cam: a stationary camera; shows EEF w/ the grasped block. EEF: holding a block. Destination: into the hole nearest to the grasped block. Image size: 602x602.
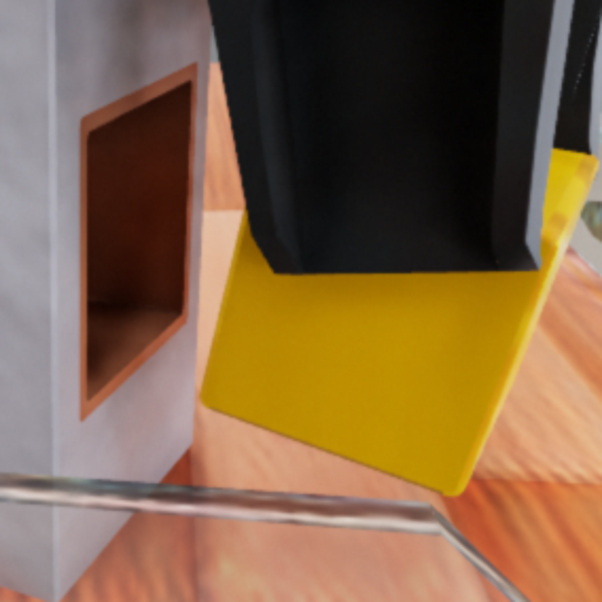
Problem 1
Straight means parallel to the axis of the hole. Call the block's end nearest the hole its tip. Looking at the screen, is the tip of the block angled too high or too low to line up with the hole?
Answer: Too high
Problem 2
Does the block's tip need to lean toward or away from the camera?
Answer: It needs to lean away from the camera.
